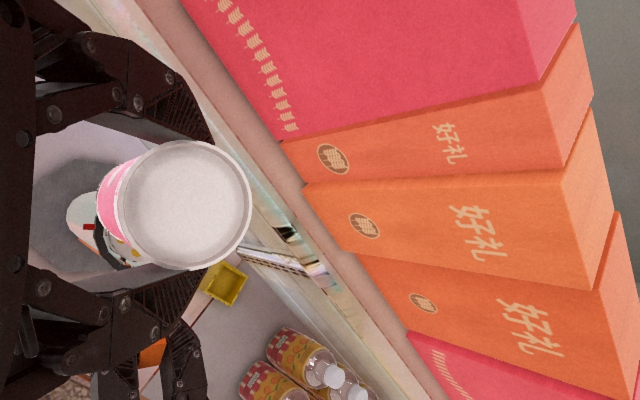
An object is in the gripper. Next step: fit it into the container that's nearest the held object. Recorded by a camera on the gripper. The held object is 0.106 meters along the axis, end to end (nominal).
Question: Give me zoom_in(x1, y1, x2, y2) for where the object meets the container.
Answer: zoom_in(10, 70, 260, 320)
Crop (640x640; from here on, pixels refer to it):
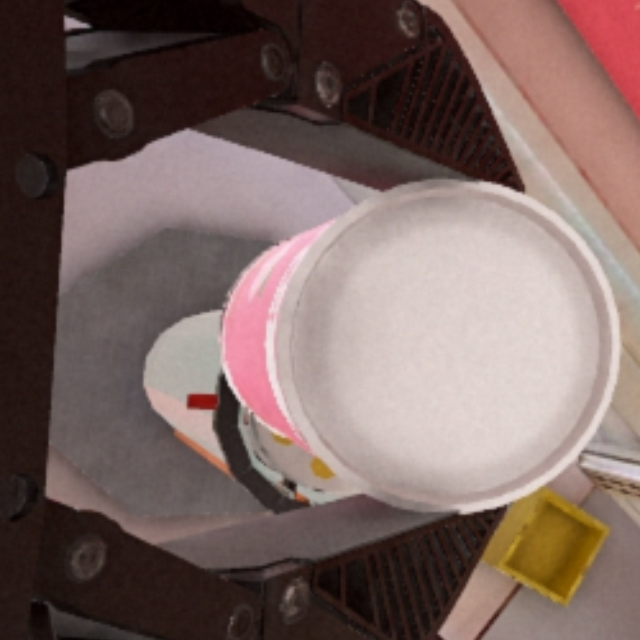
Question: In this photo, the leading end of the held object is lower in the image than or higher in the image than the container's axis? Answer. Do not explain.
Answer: Higher
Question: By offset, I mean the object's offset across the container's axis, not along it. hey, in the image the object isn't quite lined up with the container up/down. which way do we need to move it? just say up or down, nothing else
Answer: down
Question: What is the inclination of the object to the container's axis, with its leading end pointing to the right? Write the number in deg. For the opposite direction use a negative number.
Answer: +3
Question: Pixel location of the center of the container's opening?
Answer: (357,407)
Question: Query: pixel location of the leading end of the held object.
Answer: (347,338)
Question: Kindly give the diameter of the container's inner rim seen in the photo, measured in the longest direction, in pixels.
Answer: 219
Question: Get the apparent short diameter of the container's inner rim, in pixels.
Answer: 200
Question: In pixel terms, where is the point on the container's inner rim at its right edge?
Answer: (459,402)
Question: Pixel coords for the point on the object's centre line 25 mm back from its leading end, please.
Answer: (368,339)
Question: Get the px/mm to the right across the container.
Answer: 3.3
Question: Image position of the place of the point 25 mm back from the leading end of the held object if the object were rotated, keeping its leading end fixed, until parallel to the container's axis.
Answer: (373,339)
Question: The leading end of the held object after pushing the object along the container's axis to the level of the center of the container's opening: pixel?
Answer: (310,337)
